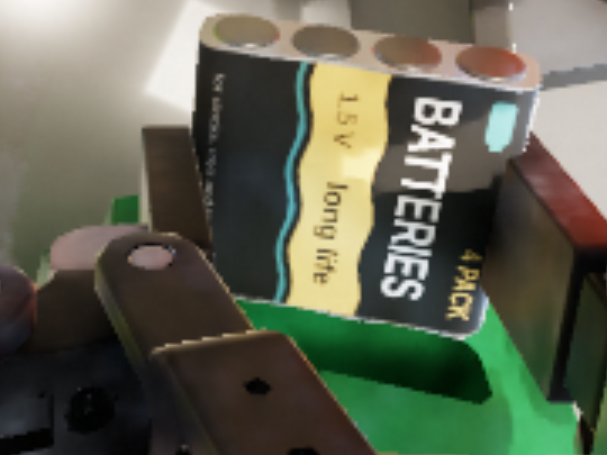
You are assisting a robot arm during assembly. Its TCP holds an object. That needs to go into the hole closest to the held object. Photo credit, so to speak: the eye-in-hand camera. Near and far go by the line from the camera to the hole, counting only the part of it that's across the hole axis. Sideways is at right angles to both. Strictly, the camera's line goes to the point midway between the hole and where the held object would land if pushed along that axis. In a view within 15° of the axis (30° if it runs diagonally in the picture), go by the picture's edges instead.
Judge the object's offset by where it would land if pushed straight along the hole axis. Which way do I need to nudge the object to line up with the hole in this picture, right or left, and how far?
Right, 6 mm

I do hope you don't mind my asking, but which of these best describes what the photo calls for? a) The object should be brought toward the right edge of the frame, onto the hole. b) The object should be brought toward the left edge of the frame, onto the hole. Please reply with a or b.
a

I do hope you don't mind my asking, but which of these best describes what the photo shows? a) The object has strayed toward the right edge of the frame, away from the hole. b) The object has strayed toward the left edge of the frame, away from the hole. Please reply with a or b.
b

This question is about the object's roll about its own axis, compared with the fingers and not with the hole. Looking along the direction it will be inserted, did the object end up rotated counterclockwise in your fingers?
No

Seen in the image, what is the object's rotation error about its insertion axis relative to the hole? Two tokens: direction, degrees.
clockwise 14

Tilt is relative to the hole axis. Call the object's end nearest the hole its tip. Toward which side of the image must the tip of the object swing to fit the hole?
Left
